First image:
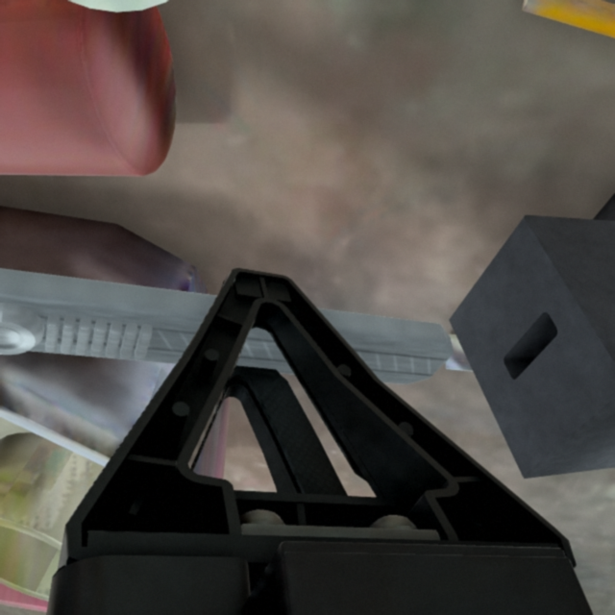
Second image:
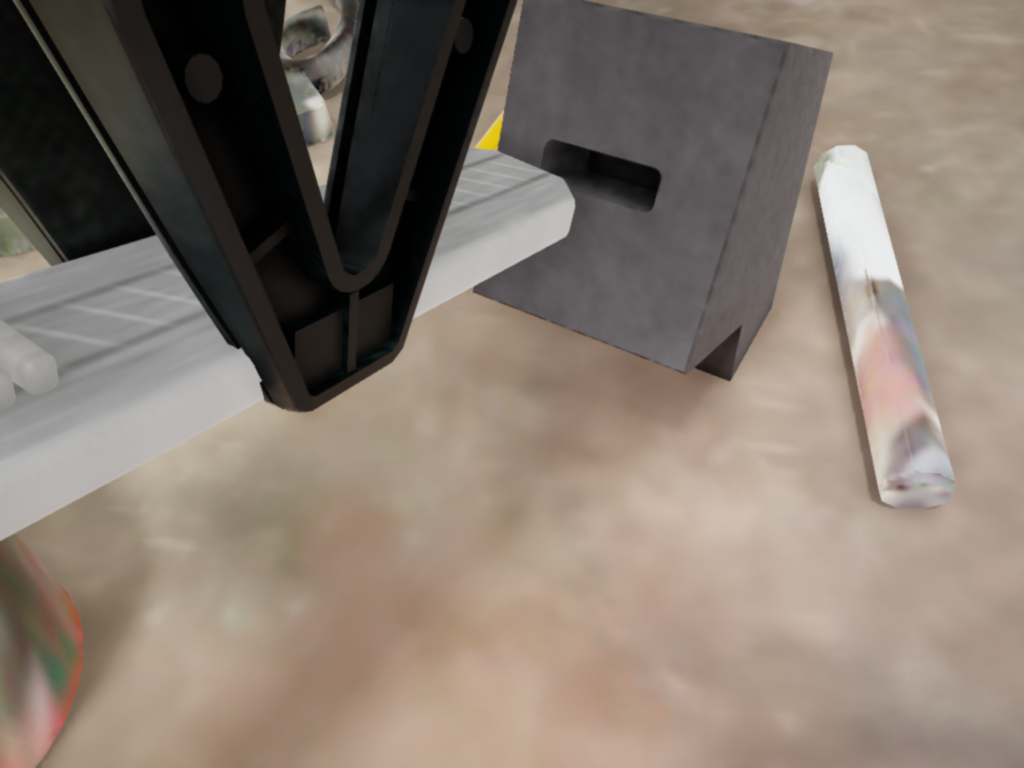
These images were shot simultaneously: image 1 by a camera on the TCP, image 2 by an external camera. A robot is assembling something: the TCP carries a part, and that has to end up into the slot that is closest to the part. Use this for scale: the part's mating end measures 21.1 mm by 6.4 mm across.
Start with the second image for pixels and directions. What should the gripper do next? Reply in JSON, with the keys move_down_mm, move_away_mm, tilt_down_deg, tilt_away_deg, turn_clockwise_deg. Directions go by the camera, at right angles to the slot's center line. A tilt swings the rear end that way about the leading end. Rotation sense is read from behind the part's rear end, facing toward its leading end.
{"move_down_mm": 0.9, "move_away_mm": 1.8, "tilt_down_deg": -6, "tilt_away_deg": -5, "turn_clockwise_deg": -5}
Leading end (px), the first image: x=440, y=357
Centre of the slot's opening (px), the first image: x=529, y=346
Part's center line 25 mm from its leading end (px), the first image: x=349, y=347
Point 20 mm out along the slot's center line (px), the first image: x=467, y=348
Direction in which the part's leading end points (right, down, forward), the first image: [0.93, 0.12, 0.34]
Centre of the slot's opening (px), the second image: x=597, y=175
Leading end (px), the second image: x=527, y=183
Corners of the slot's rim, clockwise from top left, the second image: x=546, y=137, x=663, y=170, x=651, y=214, x=538, y=179
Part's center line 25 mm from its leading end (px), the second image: x=415, y=227
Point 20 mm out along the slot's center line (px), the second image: x=543, y=186
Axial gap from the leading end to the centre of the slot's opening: 28.1 mm
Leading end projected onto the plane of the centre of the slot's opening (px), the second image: x=606, y=168
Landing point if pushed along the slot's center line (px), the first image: x=529, y=354
